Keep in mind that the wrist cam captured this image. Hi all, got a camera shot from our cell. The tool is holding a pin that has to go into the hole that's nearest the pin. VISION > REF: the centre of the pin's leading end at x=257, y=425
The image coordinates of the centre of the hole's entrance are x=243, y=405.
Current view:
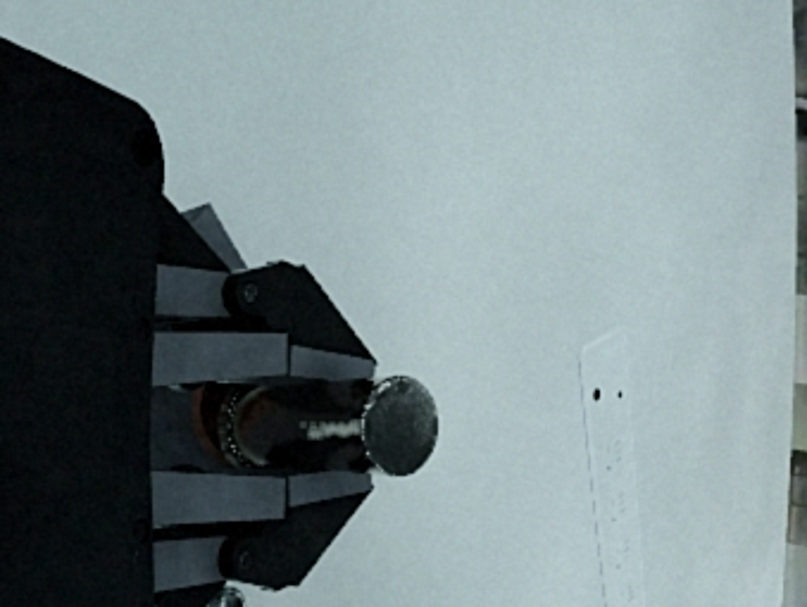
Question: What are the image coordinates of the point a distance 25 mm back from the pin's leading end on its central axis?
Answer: x=302, y=425

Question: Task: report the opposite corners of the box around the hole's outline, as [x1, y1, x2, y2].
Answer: [200, 353, 283, 456]

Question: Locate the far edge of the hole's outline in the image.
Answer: x=282, y=411

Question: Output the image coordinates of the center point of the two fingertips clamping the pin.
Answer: x=324, y=425

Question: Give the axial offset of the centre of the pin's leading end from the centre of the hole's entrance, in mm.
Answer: 4

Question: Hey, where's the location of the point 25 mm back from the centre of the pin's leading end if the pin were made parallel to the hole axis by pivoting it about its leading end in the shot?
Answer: x=311, y=434

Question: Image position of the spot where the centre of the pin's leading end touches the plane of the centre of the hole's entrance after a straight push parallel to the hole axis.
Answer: x=251, y=424

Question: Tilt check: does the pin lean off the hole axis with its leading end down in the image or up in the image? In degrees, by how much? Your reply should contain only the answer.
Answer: 4° down

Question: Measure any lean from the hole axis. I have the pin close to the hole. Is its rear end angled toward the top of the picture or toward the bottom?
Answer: Top

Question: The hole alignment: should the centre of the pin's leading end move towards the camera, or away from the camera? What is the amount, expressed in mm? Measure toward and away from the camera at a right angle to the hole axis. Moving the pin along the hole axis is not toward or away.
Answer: 3 mm towards

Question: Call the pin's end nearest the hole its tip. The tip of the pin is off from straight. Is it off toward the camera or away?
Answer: away

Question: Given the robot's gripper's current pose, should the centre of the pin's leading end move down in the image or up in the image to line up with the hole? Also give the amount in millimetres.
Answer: 5 mm up

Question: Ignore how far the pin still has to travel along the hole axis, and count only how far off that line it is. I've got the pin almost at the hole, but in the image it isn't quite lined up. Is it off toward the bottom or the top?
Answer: bottom
